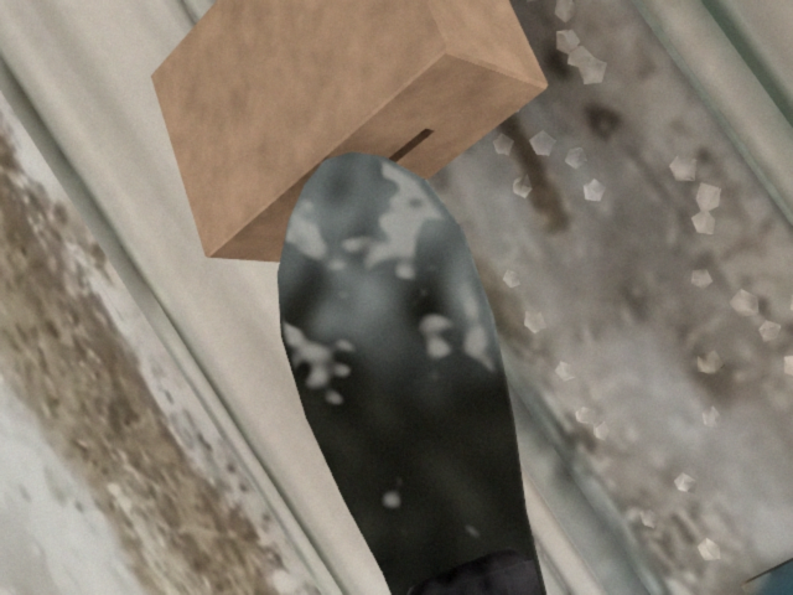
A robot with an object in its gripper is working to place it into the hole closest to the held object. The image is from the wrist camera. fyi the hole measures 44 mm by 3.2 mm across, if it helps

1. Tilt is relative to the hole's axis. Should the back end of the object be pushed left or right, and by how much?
Right, 2°

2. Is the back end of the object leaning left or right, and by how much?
Left, 2°

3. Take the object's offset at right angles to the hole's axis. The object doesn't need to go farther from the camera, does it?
Yes, it does.

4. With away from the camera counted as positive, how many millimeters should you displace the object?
22.5 mm

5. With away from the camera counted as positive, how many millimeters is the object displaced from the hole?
-22.5 mm

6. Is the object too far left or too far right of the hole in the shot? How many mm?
Left, 4.5 mm

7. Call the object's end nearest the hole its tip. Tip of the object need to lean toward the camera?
Yes

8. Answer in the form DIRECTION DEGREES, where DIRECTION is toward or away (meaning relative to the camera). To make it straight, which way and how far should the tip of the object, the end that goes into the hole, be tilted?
toward 5

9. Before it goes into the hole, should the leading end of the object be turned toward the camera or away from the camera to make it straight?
toward

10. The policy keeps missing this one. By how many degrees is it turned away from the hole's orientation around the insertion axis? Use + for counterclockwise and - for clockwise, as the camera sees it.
-11°

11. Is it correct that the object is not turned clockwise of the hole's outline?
No
